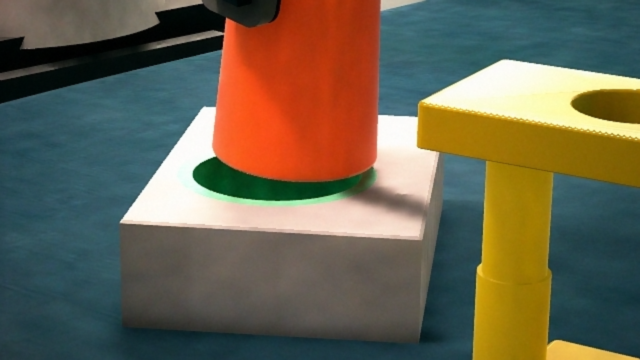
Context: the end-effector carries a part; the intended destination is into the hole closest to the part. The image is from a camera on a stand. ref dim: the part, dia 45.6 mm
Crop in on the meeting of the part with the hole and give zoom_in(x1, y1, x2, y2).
zoom_in(150, 0, 510, 360)
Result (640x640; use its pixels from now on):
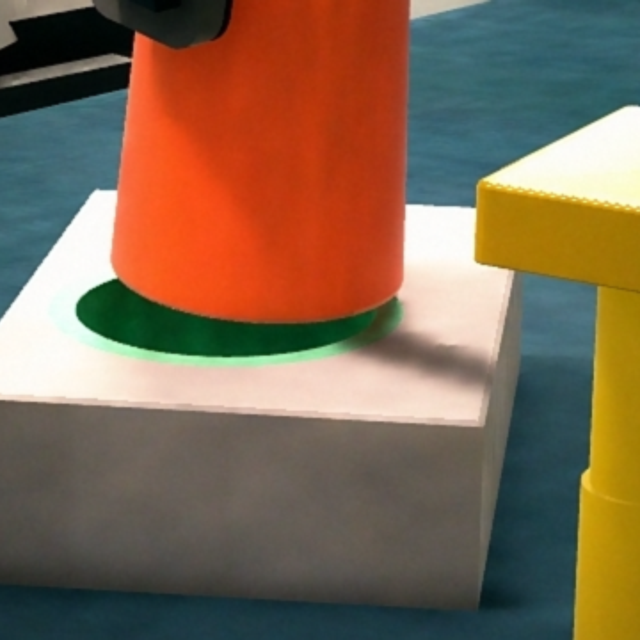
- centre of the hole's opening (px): [226, 308]
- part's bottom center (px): [257, 268]
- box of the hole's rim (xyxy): [76, 264, 376, 356]
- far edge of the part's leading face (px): [257, 218]
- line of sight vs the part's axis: 69.1 degrees
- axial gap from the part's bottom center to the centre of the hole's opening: 5 mm
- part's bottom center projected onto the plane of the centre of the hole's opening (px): [256, 296]
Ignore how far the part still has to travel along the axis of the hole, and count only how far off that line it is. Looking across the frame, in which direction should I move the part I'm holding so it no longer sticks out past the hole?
To the left.
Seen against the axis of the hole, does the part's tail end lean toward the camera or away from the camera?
toward
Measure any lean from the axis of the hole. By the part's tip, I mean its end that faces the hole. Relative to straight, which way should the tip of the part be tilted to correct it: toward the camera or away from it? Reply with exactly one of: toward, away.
toward
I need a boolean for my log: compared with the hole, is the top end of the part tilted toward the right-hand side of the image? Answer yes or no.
yes
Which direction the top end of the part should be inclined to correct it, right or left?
It should be inclined to the left.
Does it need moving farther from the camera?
No.
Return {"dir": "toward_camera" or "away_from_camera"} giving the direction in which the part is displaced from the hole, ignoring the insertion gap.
{"dir": "away_from_camera"}
